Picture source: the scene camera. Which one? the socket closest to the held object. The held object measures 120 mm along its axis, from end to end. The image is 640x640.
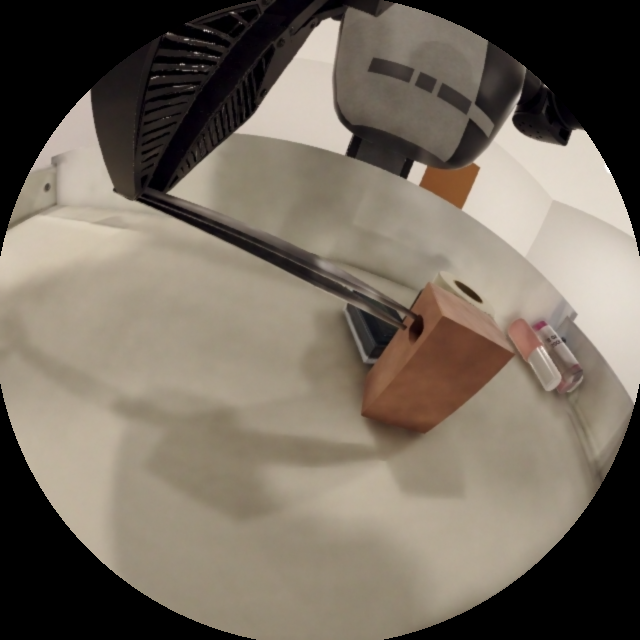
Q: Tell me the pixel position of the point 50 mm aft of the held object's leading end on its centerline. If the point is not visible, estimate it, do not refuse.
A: (279, 252)

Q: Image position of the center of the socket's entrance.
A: (415, 329)

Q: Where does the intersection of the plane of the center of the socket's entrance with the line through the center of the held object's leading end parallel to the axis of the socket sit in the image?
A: (416, 325)

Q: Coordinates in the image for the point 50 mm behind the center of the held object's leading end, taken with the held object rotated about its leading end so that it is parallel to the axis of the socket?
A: (278, 269)

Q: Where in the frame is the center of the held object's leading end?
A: (410, 322)

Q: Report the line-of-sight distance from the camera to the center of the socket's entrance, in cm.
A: 8.2 cm

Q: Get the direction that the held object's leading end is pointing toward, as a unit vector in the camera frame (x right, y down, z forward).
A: [0.88, 0.42, 0.24]

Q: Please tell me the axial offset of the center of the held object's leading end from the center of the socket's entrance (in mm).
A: 2 mm

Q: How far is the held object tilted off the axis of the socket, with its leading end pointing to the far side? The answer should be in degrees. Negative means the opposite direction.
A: +14

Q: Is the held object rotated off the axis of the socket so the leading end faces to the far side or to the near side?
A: far side

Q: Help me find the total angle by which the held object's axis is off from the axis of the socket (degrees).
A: 15°
